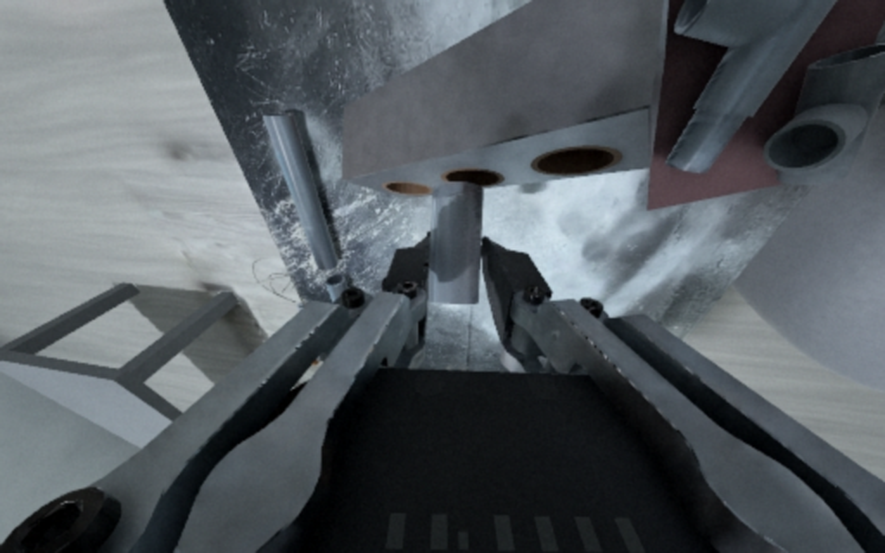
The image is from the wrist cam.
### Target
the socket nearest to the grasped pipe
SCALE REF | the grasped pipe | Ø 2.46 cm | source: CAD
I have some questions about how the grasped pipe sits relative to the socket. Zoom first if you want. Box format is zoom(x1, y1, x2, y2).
zoom(350, 150, 550, 350)
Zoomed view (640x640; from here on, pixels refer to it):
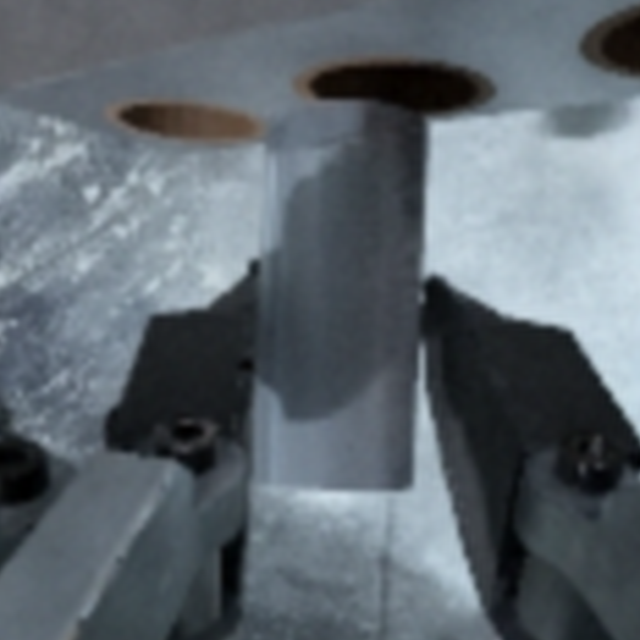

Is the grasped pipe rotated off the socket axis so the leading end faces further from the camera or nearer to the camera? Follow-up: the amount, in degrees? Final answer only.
5 degrees further

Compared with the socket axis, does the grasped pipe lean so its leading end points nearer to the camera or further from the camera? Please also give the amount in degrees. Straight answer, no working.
5 degrees further

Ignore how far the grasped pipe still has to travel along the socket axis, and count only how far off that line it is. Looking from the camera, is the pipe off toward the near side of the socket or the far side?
Near side

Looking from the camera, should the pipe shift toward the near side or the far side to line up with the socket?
Far side

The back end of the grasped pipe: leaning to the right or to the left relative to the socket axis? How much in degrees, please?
1 degree right

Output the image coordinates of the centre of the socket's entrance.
(393, 91)

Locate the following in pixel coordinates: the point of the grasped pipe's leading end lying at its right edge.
(429, 131)

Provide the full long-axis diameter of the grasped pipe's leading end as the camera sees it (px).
164

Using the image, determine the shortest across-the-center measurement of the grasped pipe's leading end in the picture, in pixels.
56

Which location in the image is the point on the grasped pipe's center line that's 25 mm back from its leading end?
(339, 295)

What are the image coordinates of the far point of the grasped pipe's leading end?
(347, 154)

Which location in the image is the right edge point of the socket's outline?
(479, 94)

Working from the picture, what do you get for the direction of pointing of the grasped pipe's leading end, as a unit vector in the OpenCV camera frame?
[0.04, -1.00, 0.00]

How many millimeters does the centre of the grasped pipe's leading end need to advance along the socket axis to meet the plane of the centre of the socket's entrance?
8.9 mm

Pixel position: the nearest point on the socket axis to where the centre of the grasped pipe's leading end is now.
(389, 147)

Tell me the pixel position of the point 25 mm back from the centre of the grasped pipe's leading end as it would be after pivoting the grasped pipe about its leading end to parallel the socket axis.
(335, 296)

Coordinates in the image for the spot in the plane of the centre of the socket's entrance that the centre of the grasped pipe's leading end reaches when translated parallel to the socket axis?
(351, 69)
